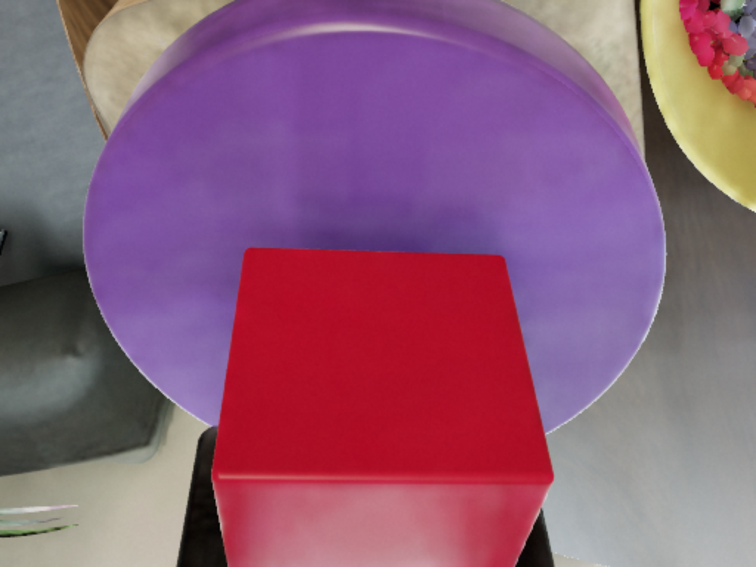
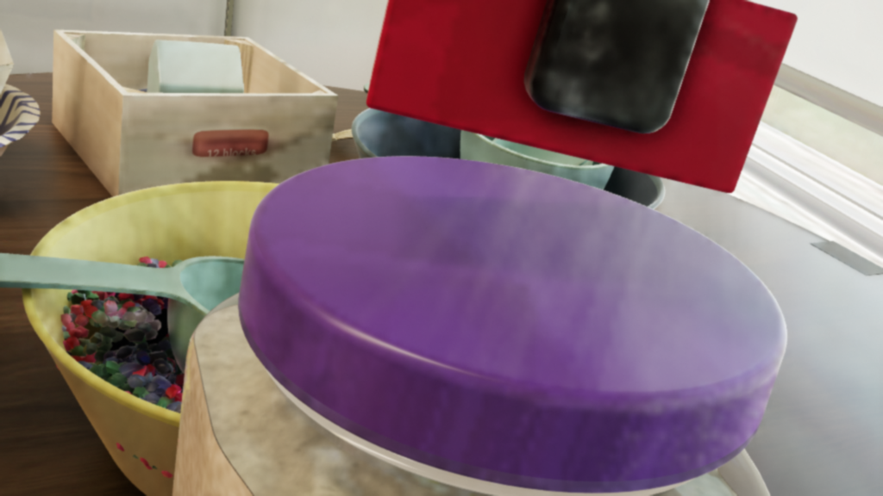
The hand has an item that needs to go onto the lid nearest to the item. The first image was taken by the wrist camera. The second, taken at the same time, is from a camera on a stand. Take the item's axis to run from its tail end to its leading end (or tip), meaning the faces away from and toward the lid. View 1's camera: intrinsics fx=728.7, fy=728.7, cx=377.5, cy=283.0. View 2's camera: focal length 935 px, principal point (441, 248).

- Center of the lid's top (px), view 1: (372, 307)
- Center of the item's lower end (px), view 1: (362, 405)
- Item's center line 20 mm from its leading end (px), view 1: (366, 544)
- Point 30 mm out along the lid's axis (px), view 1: (362, 463)
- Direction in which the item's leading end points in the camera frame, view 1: [-0.03, -0.71, 0.71]
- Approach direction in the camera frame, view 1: [0.04, -0.66, 0.75]
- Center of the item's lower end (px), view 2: (541, 131)
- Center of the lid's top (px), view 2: (521, 248)
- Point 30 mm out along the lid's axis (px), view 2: (562, 85)
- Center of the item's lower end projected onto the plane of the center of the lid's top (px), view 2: (512, 247)
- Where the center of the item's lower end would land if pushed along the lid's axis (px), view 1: (370, 299)
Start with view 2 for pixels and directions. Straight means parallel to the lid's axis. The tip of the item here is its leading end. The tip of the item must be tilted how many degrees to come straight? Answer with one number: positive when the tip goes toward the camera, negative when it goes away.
-4.9°
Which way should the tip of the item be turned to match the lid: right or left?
Right
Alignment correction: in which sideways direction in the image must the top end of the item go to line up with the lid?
Left
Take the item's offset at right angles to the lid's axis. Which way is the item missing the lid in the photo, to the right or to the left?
It's missing it to the left.
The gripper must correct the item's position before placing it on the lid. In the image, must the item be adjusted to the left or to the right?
To the right
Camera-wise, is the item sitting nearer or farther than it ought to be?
nearer
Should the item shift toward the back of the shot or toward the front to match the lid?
Toward the back
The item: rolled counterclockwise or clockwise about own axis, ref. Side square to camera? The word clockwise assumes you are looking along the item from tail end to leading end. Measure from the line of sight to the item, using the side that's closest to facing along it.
Counterclockwise
